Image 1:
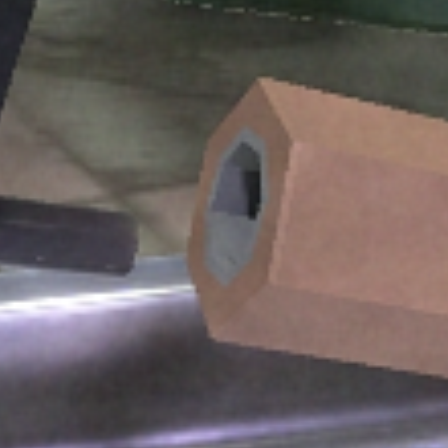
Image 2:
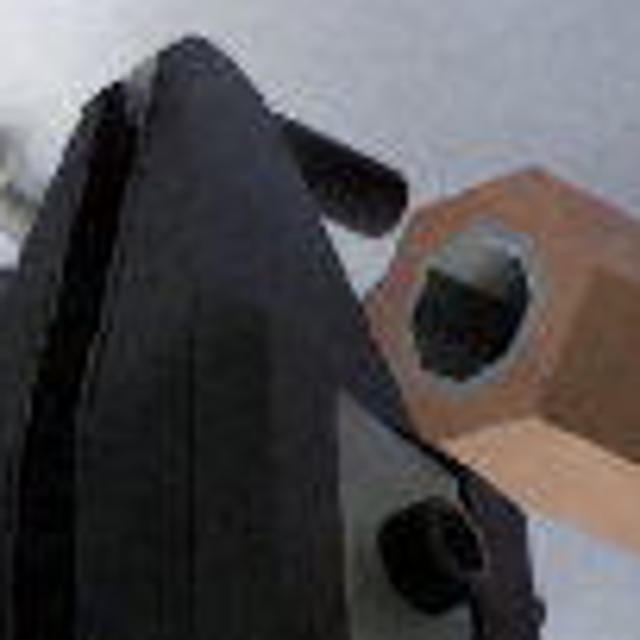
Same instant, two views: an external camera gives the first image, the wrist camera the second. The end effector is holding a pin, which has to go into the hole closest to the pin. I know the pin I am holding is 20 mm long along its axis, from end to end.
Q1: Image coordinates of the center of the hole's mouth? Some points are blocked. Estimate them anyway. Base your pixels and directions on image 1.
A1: (234, 205)
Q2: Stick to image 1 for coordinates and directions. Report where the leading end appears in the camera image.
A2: (128, 246)
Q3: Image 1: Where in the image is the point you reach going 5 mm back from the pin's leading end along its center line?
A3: (64, 238)
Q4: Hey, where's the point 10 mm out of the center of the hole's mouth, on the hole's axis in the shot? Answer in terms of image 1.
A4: (110, 180)
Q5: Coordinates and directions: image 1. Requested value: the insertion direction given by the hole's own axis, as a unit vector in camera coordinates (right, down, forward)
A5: [0.91, 0.25, 0.34]
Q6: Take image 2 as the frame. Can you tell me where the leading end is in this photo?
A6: (385, 206)
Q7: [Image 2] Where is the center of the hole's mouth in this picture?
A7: (469, 308)
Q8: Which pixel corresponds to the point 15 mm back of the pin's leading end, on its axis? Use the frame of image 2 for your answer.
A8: (203, 119)
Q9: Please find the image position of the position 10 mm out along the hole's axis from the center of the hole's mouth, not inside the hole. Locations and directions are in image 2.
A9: (360, 255)
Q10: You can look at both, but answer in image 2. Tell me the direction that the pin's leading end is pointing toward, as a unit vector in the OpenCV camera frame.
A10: [0.80, 0.35, 0.50]
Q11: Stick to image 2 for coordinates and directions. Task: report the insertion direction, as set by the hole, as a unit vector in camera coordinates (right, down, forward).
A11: [0.76, 0.35, 0.55]
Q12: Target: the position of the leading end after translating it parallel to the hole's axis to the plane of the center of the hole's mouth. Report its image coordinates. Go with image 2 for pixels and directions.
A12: (460, 244)
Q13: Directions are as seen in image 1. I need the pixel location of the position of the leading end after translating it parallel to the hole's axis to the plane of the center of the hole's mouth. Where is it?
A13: (215, 262)
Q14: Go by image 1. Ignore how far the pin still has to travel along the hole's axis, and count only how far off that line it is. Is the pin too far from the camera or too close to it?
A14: Too far from the camera, by 1.7 mm.
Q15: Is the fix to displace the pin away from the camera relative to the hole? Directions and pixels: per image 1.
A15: No
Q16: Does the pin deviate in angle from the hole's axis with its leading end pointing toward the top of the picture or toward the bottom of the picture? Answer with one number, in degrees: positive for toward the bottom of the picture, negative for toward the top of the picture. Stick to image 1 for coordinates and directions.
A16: -3
